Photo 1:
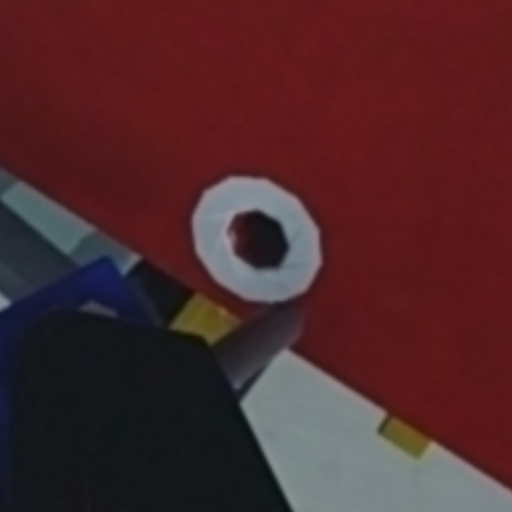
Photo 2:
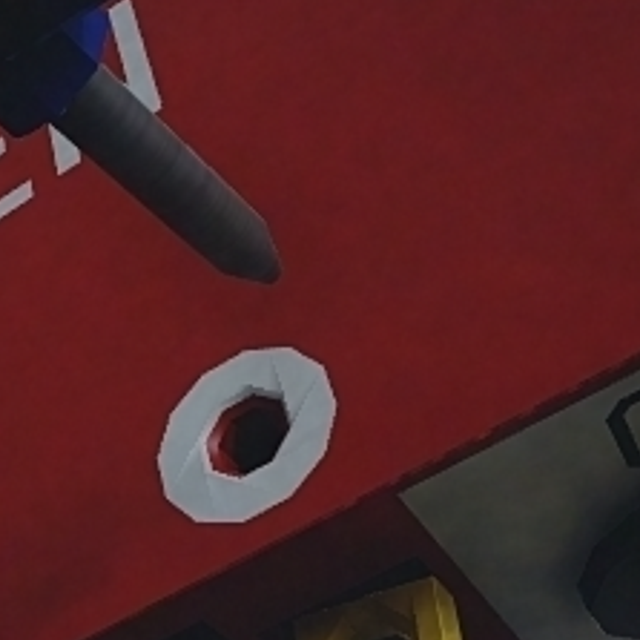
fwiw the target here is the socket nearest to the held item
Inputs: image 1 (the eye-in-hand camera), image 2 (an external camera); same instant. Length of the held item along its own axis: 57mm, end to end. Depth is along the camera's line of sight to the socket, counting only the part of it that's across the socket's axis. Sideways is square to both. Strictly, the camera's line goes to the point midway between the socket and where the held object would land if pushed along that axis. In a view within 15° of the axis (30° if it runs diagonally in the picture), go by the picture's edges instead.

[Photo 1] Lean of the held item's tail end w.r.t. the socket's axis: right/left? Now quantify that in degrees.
Left, 9°
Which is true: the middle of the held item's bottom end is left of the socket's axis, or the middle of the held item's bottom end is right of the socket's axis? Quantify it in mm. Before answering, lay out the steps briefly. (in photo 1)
Leading end at (299, 309), socket at (255, 241)
Gap along the axis ≈ 12.9 mm
Pushed straight in, it lands at (332, 266)
Its miss has a component of 75.5 px right
Scale that way ≈ 6.95 px/mm
Offset = 75.5 / 6.95 = 10.9 mm
Answer: Right, 10.9 mm
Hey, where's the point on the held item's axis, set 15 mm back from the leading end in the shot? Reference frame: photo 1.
(244, 350)
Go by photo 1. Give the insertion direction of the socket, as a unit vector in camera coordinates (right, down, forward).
[0.44, -0.43, 0.79]
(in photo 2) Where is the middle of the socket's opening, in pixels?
(243, 432)
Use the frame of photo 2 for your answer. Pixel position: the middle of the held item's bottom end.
(274, 276)
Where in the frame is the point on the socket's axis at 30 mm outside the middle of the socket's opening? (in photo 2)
(61, 248)
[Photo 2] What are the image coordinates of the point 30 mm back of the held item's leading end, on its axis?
(25, 47)
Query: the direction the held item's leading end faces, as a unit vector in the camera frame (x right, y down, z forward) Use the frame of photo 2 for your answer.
[0.60, 0.41, 0.68]
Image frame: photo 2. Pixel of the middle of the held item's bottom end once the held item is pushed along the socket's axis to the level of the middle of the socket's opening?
(335, 354)
